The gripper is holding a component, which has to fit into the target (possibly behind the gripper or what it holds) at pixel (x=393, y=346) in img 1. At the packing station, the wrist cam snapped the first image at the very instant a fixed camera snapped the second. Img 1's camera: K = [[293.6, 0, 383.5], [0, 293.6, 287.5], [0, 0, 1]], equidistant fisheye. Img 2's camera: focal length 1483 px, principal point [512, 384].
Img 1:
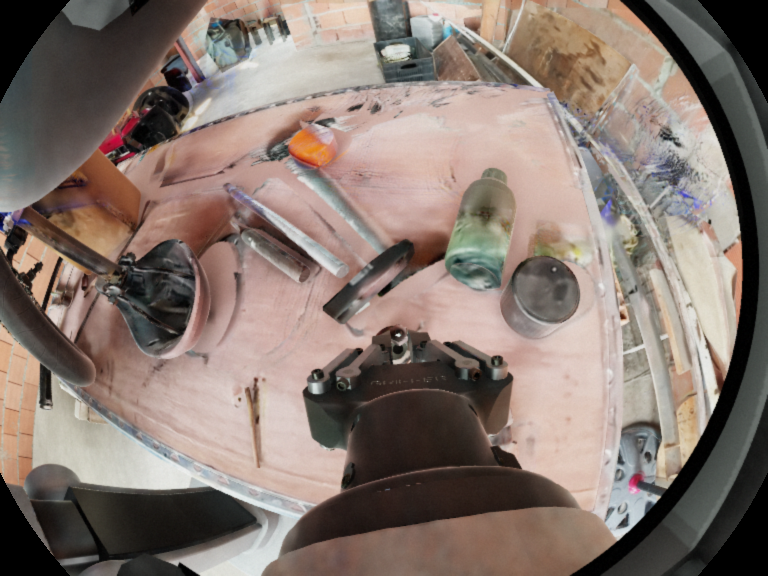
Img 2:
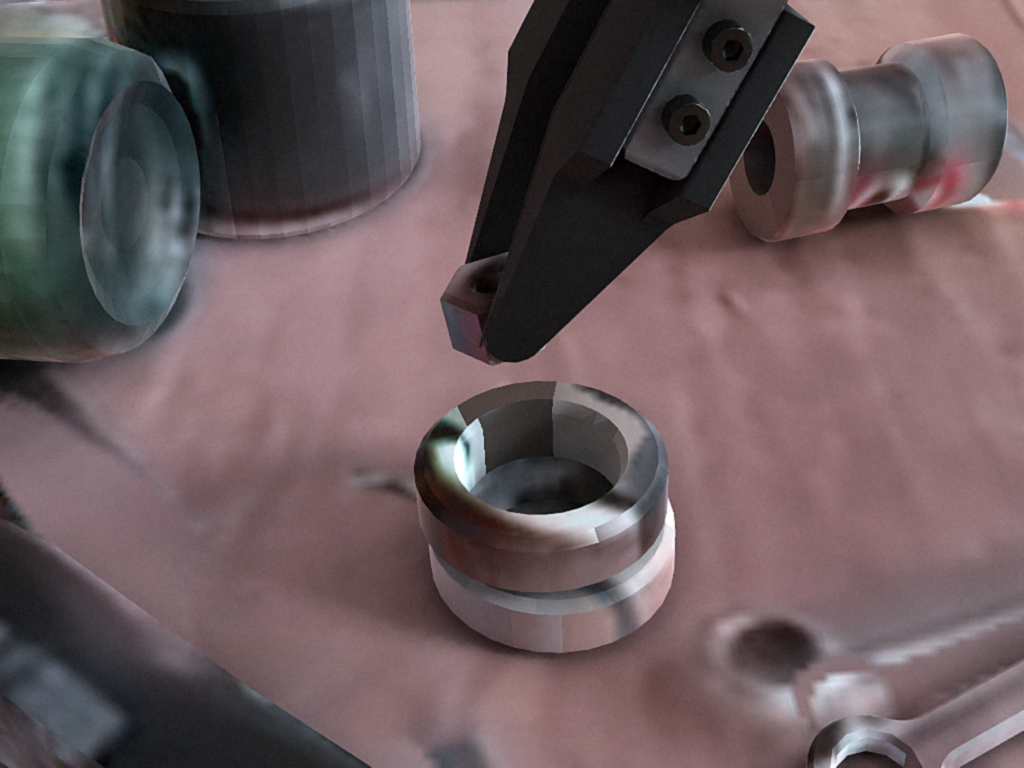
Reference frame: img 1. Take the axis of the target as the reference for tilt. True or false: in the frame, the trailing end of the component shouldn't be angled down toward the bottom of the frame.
False

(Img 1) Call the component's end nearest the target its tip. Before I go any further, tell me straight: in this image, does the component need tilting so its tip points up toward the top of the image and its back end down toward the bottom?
Yes

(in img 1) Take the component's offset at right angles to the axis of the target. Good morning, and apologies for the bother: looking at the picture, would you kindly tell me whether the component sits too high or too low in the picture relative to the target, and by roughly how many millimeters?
Too high, by 3 mm

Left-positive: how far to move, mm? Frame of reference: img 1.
6 mm

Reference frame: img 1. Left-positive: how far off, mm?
-6 mm

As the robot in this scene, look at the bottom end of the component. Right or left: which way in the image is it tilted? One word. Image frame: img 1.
left
